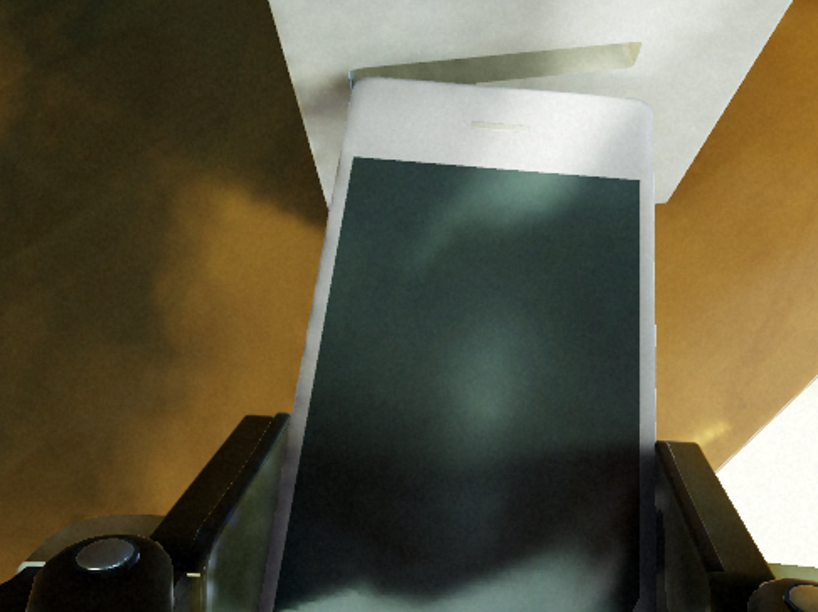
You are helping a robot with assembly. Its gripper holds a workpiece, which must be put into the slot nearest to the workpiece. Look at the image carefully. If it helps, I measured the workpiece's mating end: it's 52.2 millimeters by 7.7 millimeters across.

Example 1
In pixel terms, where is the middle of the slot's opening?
(497, 68)
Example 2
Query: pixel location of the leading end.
(504, 94)
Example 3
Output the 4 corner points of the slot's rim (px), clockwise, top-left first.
(347, 69), (643, 40), (633, 67), (352, 95)
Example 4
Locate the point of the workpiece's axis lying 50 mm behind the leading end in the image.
(479, 383)
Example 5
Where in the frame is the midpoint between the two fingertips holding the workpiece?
(468, 479)
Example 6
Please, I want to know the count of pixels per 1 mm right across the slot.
5.5
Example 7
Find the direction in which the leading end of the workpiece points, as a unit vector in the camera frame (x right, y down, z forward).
[0.08, -0.88, 0.46]
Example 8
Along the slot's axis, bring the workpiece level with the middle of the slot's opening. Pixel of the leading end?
(498, 61)
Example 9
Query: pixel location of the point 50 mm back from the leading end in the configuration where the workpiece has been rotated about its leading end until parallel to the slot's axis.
(557, 380)
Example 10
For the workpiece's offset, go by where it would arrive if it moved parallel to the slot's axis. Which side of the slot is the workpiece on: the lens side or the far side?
the lens side
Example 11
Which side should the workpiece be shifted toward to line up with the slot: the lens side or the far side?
the far side
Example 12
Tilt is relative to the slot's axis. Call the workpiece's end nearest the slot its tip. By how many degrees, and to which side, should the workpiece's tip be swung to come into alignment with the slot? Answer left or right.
13 degrees, left
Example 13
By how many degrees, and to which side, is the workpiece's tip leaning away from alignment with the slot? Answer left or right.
13 degrees, right
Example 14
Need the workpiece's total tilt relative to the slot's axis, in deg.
13°
